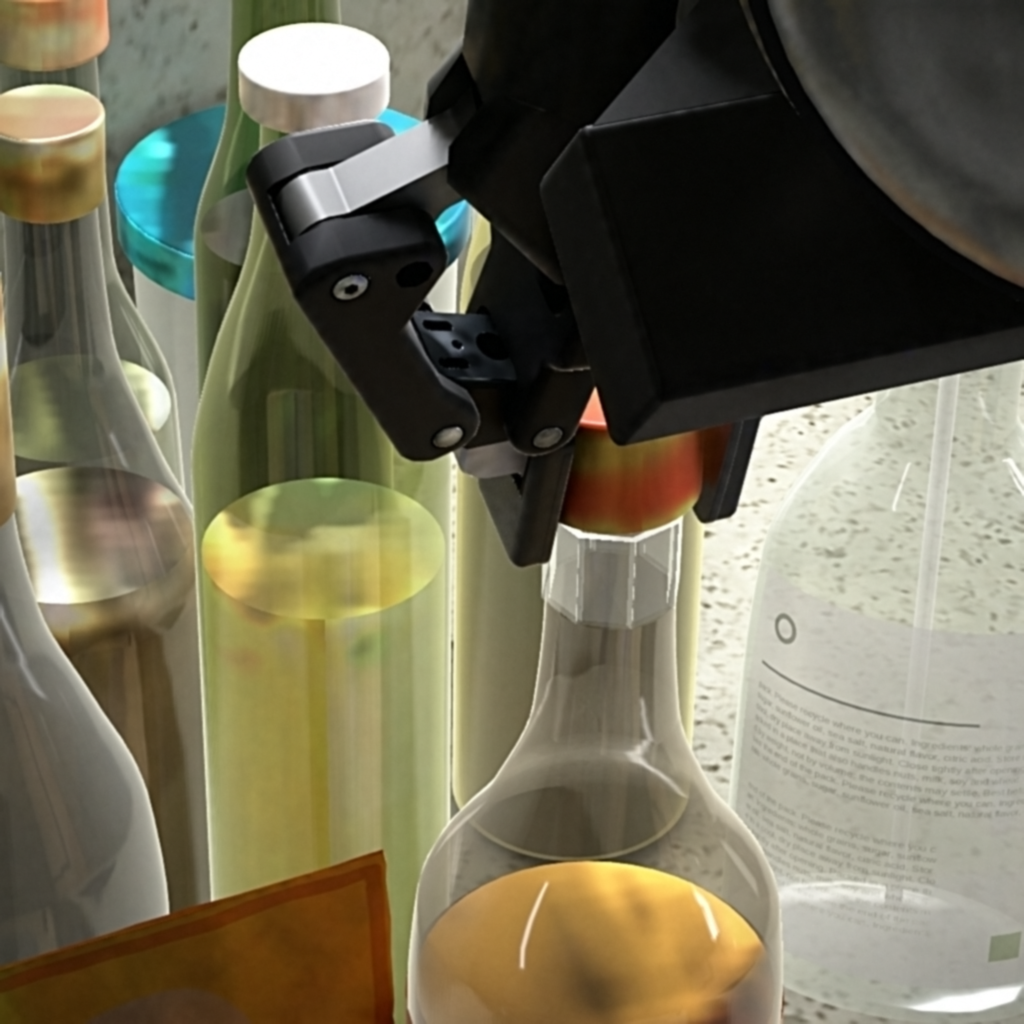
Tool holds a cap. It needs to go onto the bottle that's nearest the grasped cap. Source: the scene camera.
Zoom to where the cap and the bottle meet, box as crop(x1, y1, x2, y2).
crop(450, 380, 720, 650)
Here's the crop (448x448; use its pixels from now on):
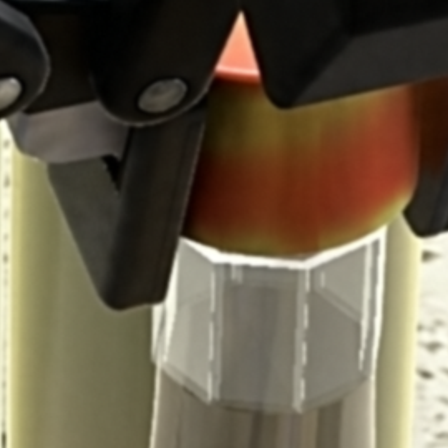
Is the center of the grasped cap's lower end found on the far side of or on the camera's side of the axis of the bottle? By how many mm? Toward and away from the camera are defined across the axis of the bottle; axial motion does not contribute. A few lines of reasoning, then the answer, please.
Bottom at [272, 178], bottle at [272, 201]
Gap along the axis ≈ 4.8 mm
Pushed straight on, it lands at [271, 216]
Its miss has a component of 14.6 px towards the camera
Scale that way ≈ 5.36 px/mm
Offset = 14.6 / 5.36 = 2.7 mm
=> 2.7 mm to the camera's side
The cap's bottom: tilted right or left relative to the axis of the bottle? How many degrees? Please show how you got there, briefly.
Bottom at [272, 178]
10 mm back along its center line: [272, 99]
If it were straight, that would be at [275, 99]
The difference has a component of 2.9 px left
At about 9.58 px/mm, that's 2.9 / 9.58 = 0.3 mm
Its tail end leans asin(0.3 / 10) = 2° that way, so its bottom points right
=> 2° right
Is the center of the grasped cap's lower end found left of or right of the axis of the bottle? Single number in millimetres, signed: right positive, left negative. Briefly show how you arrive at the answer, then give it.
Bottom at [272, 178], bottle at [272, 201]
Gap along the axis ≈ 4.8 mm
Pushed straight on, it lands at [271, 216]
Its miss has a component of 1.2 px left
Scale that way ≈ 9.42 px/mm
Offset = 1.2 / 9.42 = 0.1 mm
=> -0.1
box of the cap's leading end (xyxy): [127, 99, 418, 261]
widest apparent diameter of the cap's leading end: 291 px
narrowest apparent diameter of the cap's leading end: 162 px
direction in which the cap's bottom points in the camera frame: [0.01, 0.83, 0.56]
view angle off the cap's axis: 56°
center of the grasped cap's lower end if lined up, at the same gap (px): [274, 164]
